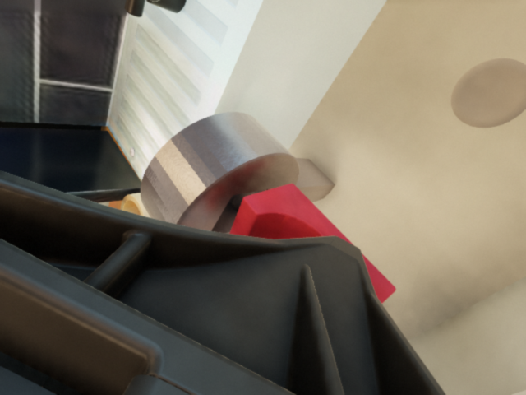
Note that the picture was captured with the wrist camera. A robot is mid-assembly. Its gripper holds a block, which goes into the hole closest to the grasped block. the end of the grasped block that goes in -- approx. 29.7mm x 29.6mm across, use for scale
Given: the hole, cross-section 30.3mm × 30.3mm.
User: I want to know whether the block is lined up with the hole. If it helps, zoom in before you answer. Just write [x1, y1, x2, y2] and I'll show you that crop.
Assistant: [170, 110, 320, 260]
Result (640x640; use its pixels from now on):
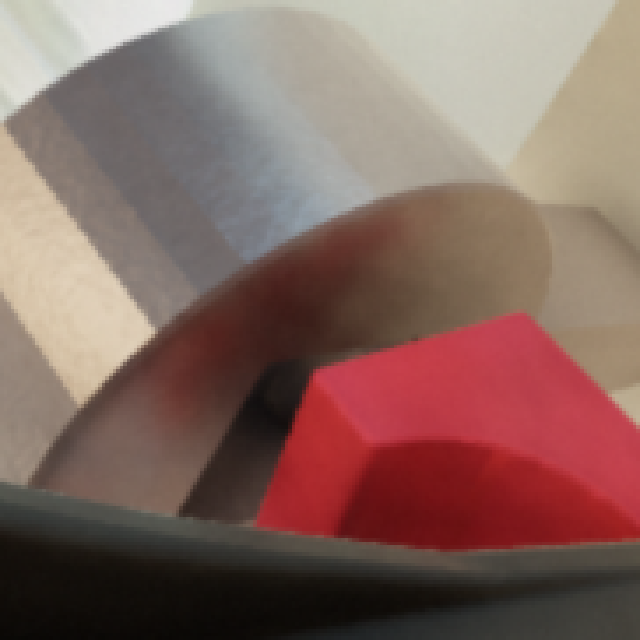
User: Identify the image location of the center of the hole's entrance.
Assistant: (306, 438)
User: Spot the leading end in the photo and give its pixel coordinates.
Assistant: (380, 433)
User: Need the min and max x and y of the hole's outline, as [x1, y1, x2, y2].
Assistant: [156, 334, 450, 548]
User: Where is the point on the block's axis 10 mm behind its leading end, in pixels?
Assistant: (435, 499)
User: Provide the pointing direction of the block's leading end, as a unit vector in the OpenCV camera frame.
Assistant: [-0.58, -0.68, 0.45]
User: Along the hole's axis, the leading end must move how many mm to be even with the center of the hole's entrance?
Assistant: 8.8 mm
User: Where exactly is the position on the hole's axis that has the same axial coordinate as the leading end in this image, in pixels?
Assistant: (349, 494)
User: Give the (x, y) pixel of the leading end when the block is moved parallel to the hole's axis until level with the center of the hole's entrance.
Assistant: (333, 375)
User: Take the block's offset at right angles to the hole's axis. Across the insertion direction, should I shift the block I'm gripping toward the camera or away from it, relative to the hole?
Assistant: I should shift it away from the camera.
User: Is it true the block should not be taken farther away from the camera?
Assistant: No
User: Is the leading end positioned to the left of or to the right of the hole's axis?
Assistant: Right
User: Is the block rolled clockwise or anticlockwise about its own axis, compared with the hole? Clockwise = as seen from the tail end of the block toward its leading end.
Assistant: Anticlockwise
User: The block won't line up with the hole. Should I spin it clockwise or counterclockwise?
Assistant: Spin it 11° clockwise.
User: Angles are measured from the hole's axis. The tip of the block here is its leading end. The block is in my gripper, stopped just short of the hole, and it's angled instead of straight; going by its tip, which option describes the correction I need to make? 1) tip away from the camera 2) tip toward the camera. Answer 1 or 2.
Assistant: 2
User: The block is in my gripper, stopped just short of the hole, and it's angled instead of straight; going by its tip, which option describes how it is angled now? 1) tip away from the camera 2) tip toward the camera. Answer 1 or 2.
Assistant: 1
